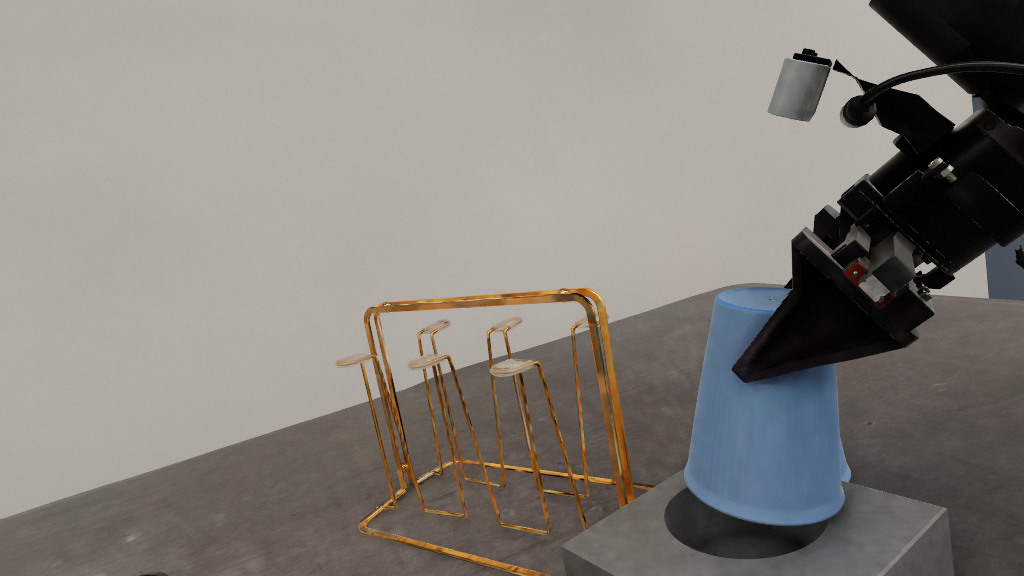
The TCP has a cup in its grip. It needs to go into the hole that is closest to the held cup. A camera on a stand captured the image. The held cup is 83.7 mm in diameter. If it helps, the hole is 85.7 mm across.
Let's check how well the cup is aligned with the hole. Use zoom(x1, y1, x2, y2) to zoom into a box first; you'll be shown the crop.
zoom(590, 206, 960, 576)
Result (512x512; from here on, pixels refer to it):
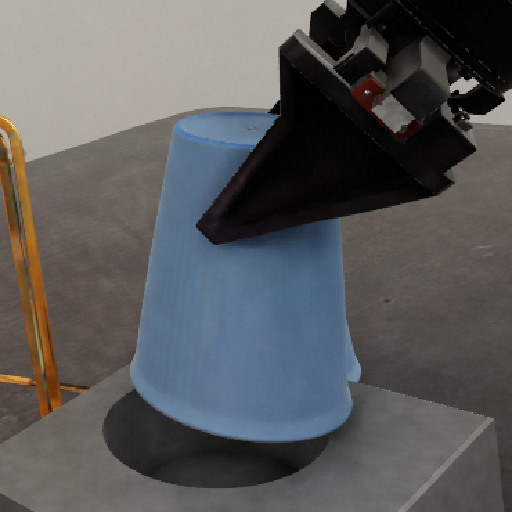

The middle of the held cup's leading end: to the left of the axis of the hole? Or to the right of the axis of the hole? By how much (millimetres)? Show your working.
Leading end at x=236, y=383, hole at x=211, y=423
Gap along the axis ≈ 10.0 mm
Pushed straight in, it lands at x=239, y=406
Its miss has a component of 30.7 px to the right
Scale that way ≈ 2.62 px/mm
Offset = 30.7 / 2.62 = 11.7 mm
So: 11.7 mm right

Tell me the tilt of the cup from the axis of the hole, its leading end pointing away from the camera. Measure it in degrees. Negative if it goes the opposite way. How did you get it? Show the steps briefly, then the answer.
If it were straight, the cup would be seen about 62° from end-on
It's seen about 62° from end-on
Its tail end leans 62 - 62 = 0°
So: 0

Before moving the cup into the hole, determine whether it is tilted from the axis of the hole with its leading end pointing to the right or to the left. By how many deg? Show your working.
Leading end at x=236, y=383
50 mm back along its center line: x=243, y=268
If it were straight, that would be at x=219, y=268
The difference has a component of 23.6 px to the right
At about 2.68 px/mm, that's 23.6 / 2.68 = 8.8 mm
Its tail end leans asin(8.8 / 50) = 10° that way, so its leading end points to the left
So: 10° left

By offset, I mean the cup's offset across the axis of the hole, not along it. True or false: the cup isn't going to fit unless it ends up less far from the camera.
True

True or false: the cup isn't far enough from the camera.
False

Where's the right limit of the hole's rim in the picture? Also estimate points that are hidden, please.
x=328, y=419

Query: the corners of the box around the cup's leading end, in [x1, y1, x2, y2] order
[130, 336, 352, 443]

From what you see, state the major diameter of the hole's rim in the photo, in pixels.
228

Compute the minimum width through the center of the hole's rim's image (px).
117

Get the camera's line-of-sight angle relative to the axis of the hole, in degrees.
60

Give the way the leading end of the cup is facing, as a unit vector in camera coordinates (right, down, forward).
[0.03, 0.98, 0.22]

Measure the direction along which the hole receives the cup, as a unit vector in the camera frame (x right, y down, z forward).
[0.20, 0.97, 0.15]

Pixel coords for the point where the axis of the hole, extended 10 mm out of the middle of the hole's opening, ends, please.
x=207, y=400
